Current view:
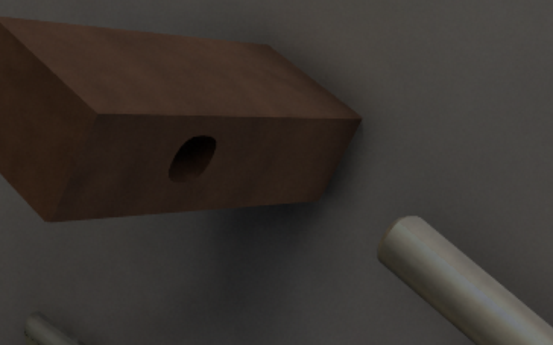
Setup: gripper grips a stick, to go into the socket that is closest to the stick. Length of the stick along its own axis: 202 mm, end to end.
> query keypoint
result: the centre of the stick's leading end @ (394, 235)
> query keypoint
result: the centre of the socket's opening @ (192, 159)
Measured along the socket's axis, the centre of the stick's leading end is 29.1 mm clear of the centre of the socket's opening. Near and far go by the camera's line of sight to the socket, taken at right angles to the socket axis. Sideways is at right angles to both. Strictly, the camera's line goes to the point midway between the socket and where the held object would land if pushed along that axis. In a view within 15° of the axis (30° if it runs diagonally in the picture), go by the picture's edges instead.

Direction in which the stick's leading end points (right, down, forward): [-0.66, -0.53, 0.53]
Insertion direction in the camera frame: [-0.67, -0.54, 0.52]
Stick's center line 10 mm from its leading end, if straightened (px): (457, 287)
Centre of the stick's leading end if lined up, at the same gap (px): (344, 296)

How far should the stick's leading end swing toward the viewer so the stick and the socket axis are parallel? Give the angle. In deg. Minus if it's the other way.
+1
